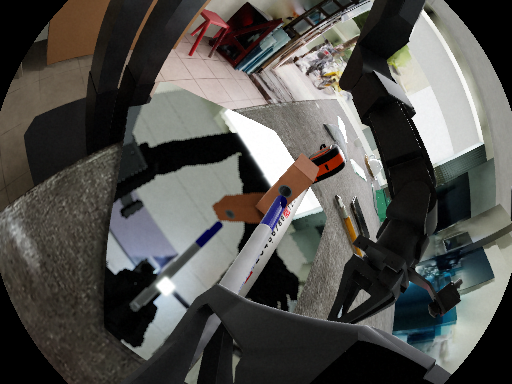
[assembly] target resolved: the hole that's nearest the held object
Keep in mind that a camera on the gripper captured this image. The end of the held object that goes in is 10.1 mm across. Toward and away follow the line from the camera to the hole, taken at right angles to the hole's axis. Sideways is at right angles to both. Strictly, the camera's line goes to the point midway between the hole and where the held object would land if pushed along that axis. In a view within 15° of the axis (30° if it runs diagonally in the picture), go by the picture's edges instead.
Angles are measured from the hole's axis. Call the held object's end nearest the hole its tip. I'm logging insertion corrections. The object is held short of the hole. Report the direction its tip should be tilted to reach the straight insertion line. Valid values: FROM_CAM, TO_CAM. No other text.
TO_CAM

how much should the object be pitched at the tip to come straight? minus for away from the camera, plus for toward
+6°

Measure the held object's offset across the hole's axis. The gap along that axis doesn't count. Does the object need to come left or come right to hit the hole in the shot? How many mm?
Left, 1.7 mm

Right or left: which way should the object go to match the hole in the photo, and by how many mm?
Left, 1.7 mm

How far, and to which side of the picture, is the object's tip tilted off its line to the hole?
2° to the left

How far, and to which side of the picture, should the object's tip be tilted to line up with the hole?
2° to the right

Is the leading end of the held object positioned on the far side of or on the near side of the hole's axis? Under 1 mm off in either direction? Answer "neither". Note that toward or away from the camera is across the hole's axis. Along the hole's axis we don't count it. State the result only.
Near side

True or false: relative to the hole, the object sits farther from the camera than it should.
False

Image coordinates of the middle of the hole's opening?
[285, 191]

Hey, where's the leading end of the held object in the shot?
[281, 200]

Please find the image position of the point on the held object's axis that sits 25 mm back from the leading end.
[271, 218]

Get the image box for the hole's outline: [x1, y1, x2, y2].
[279, 186, 290, 196]

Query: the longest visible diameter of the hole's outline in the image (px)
12

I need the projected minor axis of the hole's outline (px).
10

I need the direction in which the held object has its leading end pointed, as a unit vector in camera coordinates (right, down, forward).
[0.39, -0.45, 0.80]

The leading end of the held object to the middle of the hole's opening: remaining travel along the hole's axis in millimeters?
17.6 mm

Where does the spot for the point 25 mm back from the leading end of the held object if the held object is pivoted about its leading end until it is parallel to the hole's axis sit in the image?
[269, 219]

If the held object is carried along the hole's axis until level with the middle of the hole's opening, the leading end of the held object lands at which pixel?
[288, 189]
